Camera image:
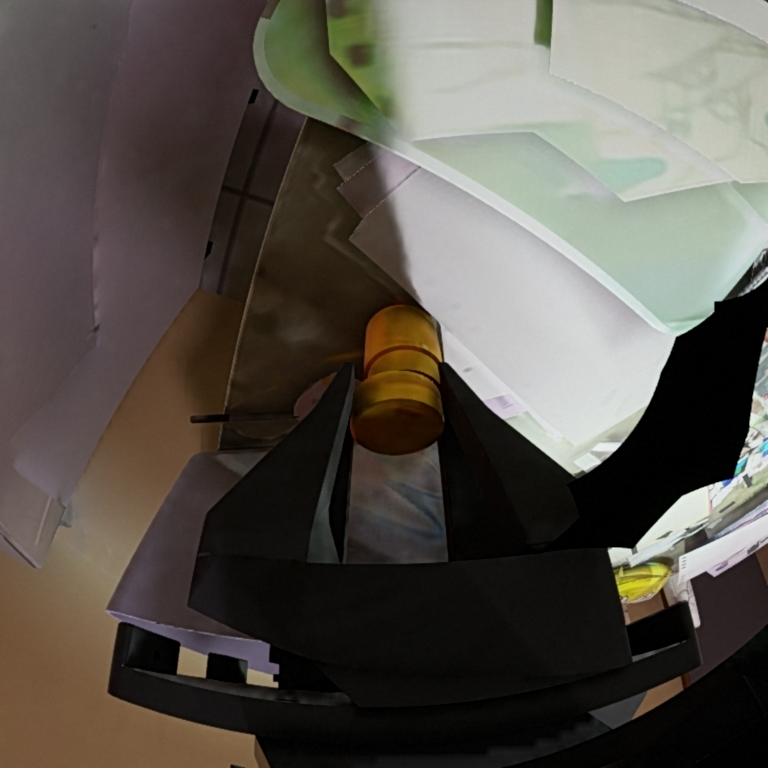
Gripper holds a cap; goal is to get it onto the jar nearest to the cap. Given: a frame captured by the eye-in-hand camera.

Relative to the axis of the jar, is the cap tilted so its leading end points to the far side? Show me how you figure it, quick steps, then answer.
If it were straight, the cap would be seen about 45° from end-on
It's seen about 48° from end-on
Its tail end leans 48 - 45 = 3° to the far side, so its leading end points to the near side
Answer: No
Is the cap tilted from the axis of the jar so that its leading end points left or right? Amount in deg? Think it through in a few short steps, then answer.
Leading end at (396, 402)
10 mm back along its center line: (397, 427)
If it were straight, that would be at (397, 426)
The difference has a component of 0.3 px right
At about 3.32 px/mm, that's 0.3 / 3.32 = 0.1 mm
Its tail end leans asin(0.1 / 10) = 1° that way, so its leading end points left
Answer: 1° left
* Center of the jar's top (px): (405, 398)
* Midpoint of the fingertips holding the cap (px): (395, 375)
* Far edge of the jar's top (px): (406, 424)
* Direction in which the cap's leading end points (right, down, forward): [-0.02, -0.71, 0.70]
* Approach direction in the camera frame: [0.00, -0.68, 0.74]
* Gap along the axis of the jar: 1.2 mm
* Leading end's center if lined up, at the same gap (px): (405, 401)
